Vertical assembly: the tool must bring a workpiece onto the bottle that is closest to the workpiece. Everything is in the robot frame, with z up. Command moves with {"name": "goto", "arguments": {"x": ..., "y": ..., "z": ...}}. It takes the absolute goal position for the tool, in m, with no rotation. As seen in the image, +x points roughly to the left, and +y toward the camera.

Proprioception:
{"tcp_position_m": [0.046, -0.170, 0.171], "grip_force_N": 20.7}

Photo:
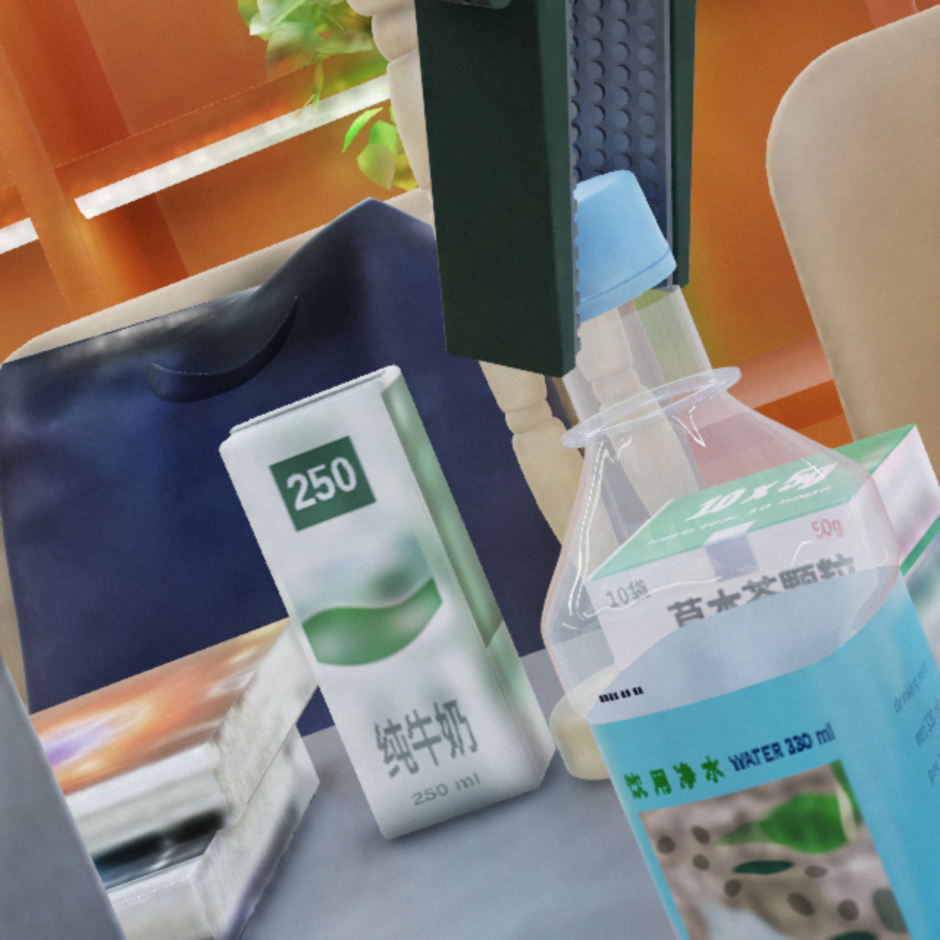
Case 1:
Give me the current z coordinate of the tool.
0.171 m
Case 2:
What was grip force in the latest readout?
20.7 N
